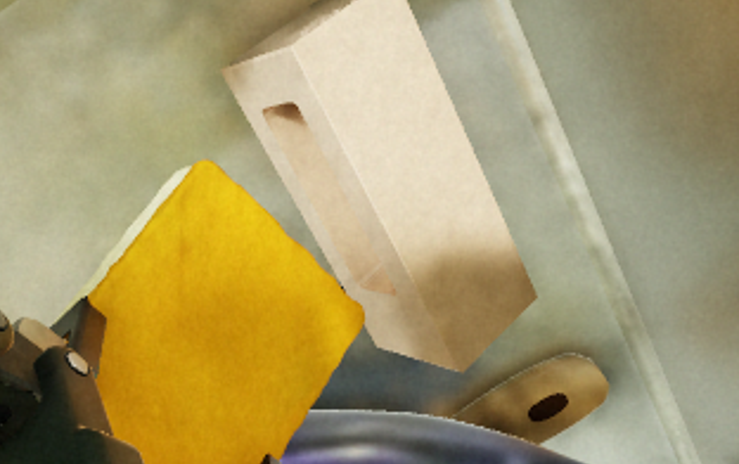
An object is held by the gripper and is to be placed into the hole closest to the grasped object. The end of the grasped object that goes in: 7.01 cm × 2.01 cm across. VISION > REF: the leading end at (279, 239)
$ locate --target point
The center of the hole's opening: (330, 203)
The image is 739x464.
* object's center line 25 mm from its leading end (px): (232, 306)
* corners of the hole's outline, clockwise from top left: (258, 108), (295, 100), (399, 296), (358, 288)
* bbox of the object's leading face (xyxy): [193, 158, 364, 310]
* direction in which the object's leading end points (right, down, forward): [0.55, -0.77, 0.33]
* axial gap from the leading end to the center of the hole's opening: 25.6 mm
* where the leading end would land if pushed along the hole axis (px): (340, 189)
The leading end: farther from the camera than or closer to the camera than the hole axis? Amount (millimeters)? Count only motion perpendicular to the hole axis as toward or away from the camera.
11.1 mm closer
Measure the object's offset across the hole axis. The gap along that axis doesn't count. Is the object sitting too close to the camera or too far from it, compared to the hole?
Too close
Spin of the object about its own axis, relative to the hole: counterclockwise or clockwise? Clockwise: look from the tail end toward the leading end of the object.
counterclockwise
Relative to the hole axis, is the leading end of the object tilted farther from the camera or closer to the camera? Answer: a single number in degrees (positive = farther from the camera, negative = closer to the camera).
2
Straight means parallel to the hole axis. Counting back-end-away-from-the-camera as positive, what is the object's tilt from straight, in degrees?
-2 degrees
